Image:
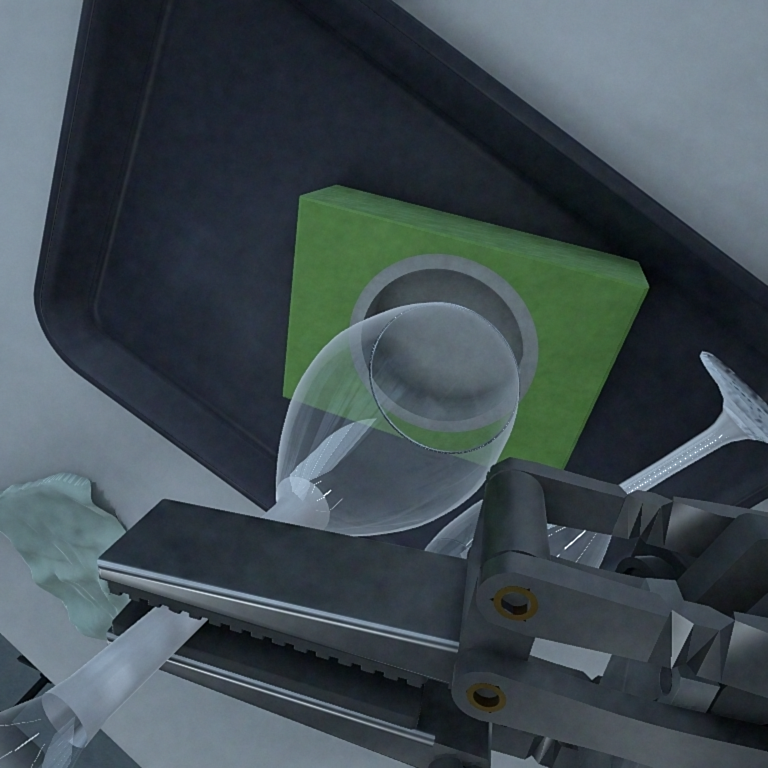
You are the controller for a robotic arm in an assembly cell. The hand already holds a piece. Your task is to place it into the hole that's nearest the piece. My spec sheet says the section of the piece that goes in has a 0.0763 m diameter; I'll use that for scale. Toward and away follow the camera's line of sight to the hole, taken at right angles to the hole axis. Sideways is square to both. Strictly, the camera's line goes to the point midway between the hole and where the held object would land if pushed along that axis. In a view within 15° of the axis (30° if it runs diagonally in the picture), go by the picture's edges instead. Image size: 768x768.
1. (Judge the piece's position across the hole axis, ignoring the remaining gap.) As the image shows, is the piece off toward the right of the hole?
Yes
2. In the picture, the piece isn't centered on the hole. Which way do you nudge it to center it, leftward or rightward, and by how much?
Leftward, 8 mm
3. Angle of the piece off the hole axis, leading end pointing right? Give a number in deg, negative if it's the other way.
9.8
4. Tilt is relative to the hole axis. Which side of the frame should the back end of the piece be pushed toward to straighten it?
Right
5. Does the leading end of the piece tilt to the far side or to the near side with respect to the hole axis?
far side
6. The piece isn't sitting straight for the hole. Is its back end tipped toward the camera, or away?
Toward
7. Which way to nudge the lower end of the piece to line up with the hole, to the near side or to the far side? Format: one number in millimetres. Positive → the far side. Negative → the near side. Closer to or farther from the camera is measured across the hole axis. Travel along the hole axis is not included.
-3
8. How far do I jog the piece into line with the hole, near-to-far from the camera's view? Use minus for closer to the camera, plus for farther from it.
-3 mm
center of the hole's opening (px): (438, 350)
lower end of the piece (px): (440, 380)
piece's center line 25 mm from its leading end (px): (419, 399)
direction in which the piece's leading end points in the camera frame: [0.43, -0.31, 0.85]
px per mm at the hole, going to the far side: 1.9
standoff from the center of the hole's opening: 21 mm
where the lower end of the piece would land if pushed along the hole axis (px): (449, 361)
